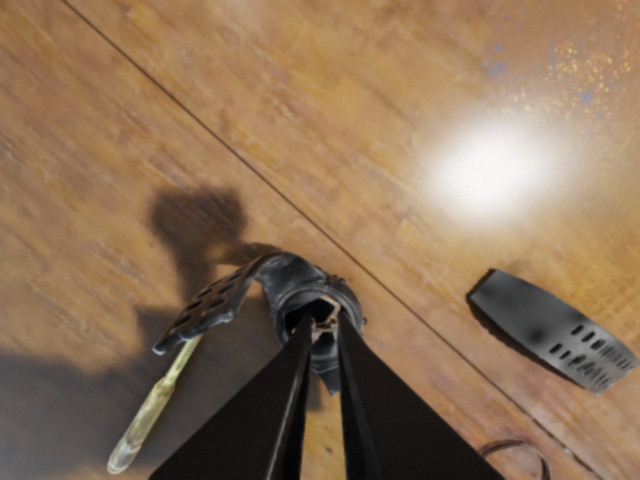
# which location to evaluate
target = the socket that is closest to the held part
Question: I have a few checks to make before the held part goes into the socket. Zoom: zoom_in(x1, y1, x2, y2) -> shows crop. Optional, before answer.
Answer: zoom_in(230, 230, 400, 400)
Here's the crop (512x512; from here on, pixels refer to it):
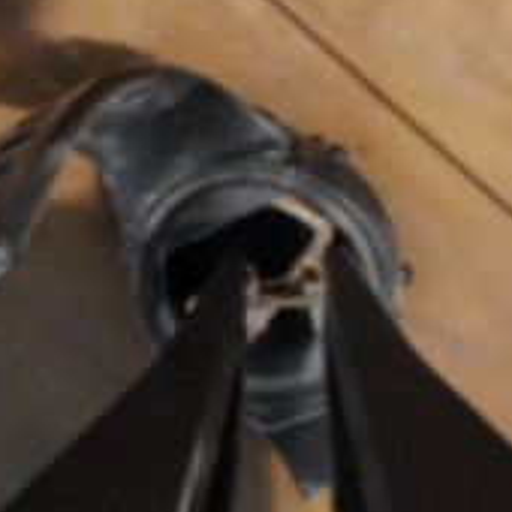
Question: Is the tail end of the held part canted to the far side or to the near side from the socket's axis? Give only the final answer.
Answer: Far side
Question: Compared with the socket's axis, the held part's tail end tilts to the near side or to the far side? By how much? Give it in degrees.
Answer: Far side, 20°
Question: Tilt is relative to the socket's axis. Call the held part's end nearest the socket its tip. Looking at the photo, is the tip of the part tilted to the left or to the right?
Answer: To the left.
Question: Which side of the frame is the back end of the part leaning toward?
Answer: Right
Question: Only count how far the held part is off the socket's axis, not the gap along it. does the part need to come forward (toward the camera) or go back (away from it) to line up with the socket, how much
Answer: back, 3.6 mm
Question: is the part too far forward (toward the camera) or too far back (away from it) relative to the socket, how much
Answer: too far forward, 3.6 mm
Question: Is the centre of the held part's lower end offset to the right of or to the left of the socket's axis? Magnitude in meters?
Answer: Right, 0.0042 m
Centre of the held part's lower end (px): (284, 288)
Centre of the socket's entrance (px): (257, 290)
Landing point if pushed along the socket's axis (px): (286, 276)
